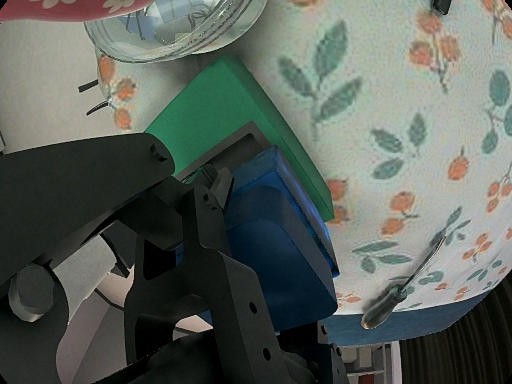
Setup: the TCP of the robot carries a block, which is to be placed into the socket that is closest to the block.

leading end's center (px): [259, 214]
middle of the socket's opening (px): [241, 196]
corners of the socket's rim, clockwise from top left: [179, 182], [250, 131], [309, 211], [236, 240]
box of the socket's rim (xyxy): [179, 131, 309, 240]
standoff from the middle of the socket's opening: 13.6 mm
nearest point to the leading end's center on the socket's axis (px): [236, 210]
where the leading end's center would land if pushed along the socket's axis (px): [262, 200]
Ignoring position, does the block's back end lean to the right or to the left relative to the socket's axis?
right
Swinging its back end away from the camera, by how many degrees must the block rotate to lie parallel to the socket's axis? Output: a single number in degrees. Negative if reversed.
11
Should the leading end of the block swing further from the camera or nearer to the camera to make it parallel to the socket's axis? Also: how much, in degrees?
nearer, 11 degrees
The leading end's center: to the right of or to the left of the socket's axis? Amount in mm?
right, 13.6 mm
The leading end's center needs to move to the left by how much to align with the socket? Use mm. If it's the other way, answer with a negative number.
13.6
